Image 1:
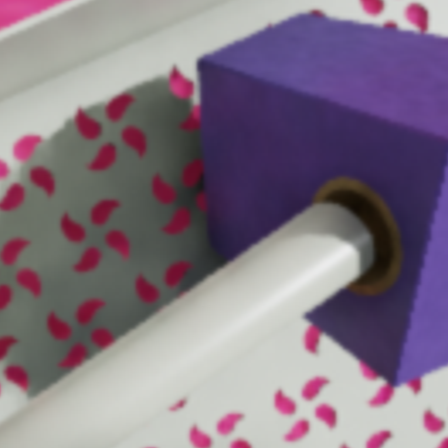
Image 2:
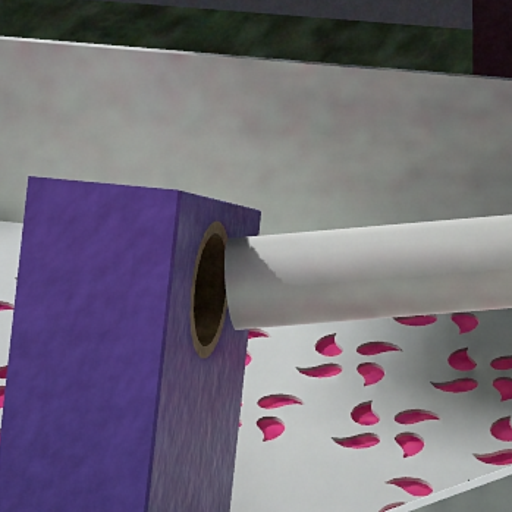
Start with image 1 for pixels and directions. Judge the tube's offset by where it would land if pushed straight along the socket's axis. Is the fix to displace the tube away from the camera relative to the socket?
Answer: Yes
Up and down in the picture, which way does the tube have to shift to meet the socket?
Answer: Down
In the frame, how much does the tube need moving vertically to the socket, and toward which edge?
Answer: 1.0 mm, toward the bottom edge
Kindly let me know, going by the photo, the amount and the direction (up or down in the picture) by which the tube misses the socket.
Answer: Up, 1.0 mm
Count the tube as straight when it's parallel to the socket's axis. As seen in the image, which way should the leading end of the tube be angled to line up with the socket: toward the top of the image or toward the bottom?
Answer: bottom
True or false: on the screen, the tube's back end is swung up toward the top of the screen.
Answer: False
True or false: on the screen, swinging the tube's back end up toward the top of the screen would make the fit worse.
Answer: False
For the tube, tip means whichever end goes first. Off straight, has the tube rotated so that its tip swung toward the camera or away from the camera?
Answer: Away from the camera
